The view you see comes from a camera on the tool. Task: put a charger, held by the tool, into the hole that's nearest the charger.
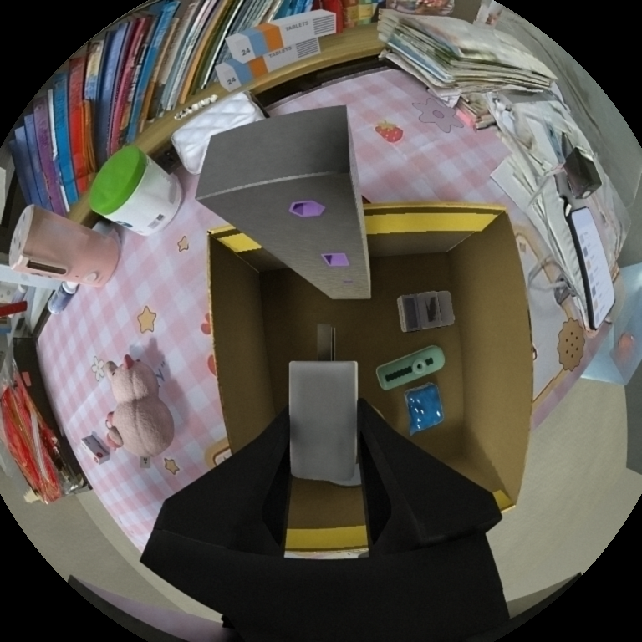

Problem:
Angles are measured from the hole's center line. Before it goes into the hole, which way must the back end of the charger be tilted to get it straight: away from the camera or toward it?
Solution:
The back end must be tilted 7° away from the camera.
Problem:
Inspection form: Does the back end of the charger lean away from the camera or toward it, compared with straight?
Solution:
The back end leans 7° toward the camera.
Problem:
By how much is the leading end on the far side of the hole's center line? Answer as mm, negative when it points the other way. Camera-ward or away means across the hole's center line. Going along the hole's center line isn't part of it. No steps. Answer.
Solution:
2.8
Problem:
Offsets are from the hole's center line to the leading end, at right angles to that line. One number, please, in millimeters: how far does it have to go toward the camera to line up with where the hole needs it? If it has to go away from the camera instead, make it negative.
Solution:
+2.8 mm
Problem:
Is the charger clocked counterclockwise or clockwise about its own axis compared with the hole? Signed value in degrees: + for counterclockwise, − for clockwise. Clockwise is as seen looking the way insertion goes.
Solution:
-2
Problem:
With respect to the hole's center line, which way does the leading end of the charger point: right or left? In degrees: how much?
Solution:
Left, 1°
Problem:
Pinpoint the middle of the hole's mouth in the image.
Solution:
[336, 260]
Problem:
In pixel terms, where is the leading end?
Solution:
[326, 325]
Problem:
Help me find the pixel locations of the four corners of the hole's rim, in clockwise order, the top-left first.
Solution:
[323, 255], [343, 254], [347, 264], [330, 265]
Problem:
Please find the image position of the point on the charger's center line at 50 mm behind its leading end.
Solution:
[326, 436]
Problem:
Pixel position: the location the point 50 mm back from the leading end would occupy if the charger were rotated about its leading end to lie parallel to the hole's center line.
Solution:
[324, 431]
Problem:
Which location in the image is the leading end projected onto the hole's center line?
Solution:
[335, 325]
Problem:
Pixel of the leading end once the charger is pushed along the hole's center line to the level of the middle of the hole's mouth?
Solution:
[327, 261]
